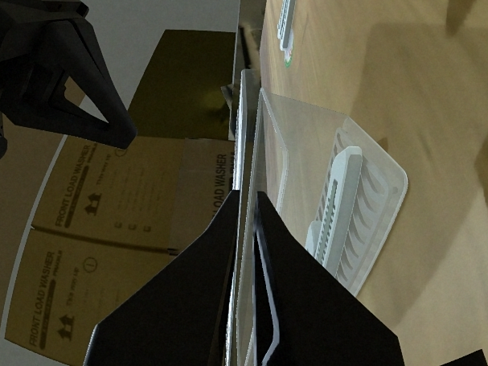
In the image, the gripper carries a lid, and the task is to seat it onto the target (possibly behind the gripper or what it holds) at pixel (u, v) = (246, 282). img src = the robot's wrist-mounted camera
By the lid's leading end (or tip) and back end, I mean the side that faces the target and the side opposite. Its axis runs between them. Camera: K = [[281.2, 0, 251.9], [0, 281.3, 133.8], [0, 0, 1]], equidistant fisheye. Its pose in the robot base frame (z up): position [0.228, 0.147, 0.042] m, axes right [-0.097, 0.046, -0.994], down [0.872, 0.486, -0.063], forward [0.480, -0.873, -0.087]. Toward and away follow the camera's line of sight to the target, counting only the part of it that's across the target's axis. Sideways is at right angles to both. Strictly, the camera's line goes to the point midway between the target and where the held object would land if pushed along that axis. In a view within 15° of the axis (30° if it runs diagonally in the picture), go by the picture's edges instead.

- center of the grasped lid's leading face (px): (241, 274)
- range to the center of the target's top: 23.2 cm
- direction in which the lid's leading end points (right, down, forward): [1.00, 0.06, 0.06]
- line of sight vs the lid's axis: 87°
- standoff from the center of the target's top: 4.6 mm
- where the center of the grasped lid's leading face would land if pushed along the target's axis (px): (248, 274)
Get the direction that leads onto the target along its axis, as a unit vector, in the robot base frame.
[0.00, 0.00, -1.00]
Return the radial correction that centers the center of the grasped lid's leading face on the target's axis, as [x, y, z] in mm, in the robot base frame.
[9.8, 1.4, 0.0]
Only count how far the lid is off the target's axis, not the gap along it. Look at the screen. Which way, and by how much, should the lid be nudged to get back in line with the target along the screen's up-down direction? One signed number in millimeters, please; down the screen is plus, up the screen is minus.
+6.3 mm
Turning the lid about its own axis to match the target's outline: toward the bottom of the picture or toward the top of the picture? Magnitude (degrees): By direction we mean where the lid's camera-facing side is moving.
down, 1°
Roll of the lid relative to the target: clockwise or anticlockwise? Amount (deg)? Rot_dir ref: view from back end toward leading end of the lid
anticlockwise, 1°
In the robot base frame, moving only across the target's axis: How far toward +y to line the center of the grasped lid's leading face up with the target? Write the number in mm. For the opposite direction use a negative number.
1.4
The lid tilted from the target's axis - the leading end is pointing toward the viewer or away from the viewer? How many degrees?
toward, 1°
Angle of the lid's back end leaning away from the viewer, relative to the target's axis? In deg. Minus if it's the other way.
1
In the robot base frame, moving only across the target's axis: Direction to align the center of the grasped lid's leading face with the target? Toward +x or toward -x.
+x
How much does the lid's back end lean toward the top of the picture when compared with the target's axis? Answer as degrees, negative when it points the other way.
1
